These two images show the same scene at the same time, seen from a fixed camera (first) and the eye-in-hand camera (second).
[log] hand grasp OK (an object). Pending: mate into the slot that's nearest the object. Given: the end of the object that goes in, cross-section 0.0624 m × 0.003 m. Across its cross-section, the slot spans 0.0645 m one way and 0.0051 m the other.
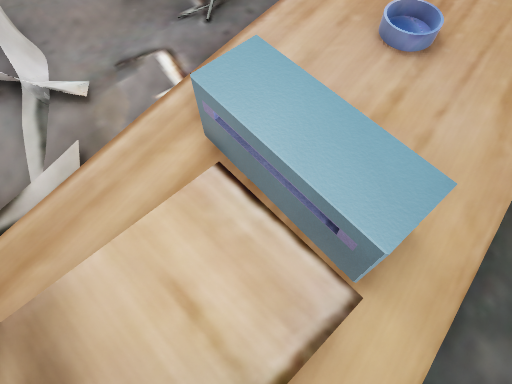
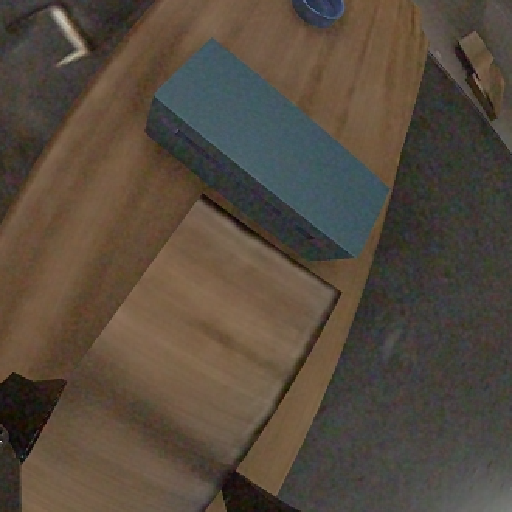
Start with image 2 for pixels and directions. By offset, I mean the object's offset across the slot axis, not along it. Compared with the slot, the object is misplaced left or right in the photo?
Right
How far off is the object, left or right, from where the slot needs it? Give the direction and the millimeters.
20.0 mm right
